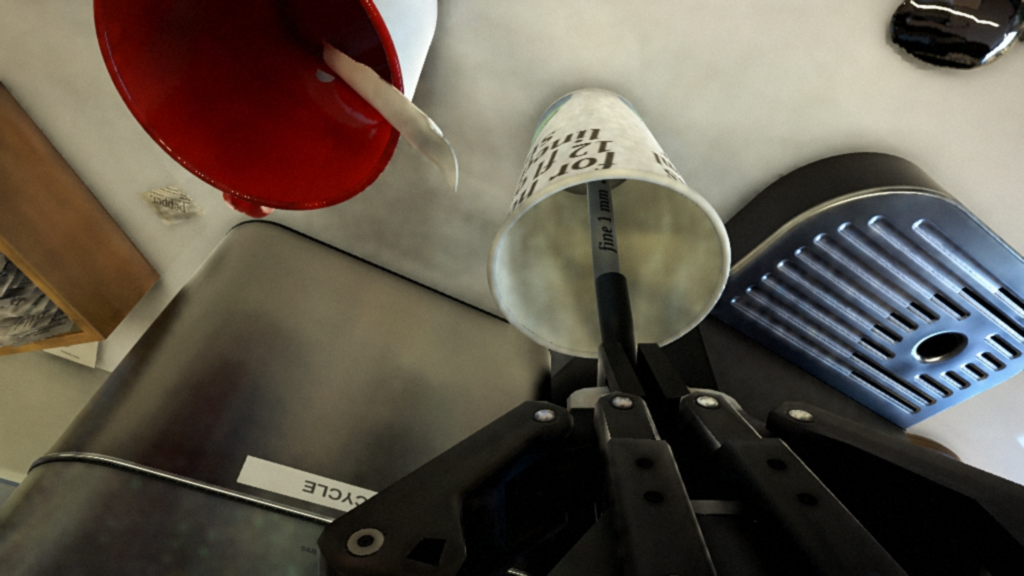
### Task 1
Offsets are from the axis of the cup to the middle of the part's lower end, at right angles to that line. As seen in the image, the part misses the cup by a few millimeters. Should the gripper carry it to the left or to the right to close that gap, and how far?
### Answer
To the left, 2 mm
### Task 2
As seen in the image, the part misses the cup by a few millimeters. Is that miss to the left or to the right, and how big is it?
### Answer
To the right, 2 mm
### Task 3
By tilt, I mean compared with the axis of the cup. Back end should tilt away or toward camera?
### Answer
toward
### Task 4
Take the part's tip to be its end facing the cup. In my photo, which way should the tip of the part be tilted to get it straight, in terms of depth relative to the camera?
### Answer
Away from the camera
